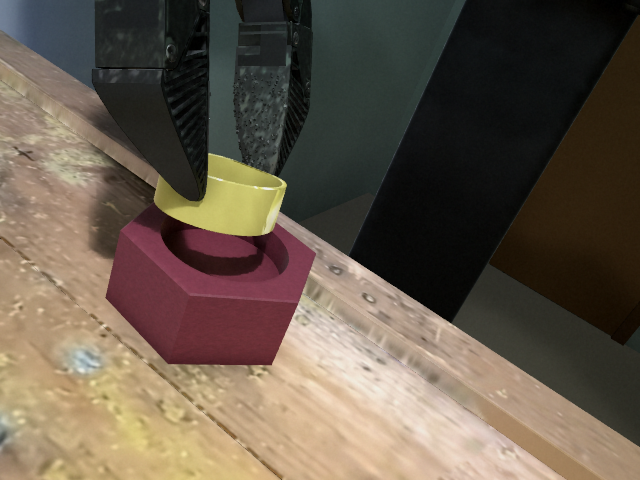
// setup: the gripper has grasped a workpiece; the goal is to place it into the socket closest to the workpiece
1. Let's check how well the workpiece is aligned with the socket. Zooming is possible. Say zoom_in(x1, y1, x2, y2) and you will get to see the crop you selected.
zoom_in(0, 40, 320, 360)
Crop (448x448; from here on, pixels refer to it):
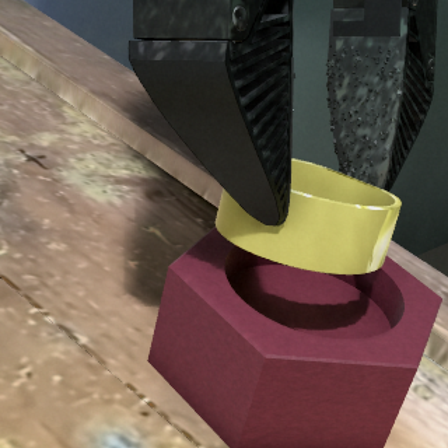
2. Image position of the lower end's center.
(301, 242)
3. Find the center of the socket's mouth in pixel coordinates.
(317, 282)
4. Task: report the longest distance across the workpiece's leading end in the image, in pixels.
173
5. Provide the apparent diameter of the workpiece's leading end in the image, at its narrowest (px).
49
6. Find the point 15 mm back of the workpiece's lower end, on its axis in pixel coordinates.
(313, 196)
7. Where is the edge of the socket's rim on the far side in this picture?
(329, 241)
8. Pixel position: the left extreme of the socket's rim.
(226, 253)
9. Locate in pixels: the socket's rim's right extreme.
(405, 309)
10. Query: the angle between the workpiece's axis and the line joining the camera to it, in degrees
73
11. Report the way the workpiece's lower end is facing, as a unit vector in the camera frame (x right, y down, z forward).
[-0.30, 0.91, 0.28]
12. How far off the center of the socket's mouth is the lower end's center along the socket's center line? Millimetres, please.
10 mm
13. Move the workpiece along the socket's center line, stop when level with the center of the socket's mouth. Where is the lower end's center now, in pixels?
(292, 270)
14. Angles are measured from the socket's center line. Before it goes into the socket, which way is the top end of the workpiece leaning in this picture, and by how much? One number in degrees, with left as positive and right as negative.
2°
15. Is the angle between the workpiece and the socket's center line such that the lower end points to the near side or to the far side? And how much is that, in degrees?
12° to the near side
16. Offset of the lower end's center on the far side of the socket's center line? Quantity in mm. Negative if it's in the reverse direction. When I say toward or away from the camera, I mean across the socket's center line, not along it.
3
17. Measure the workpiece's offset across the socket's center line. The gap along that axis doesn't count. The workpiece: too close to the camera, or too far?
Too far
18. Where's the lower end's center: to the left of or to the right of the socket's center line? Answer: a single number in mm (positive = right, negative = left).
-8
